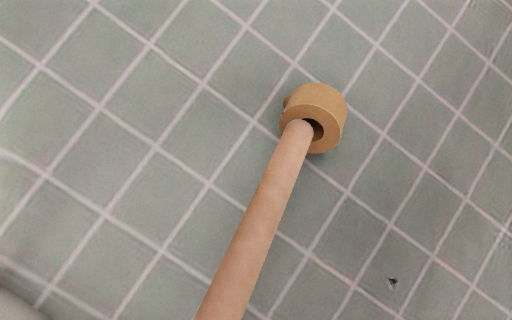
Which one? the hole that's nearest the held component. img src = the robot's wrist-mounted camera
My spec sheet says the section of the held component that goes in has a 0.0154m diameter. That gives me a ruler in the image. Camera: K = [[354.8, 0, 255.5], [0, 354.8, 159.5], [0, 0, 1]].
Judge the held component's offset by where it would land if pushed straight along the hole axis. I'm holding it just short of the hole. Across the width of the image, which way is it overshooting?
To the left.

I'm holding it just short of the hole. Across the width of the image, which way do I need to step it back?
To the right.

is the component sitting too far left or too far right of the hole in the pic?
too far left
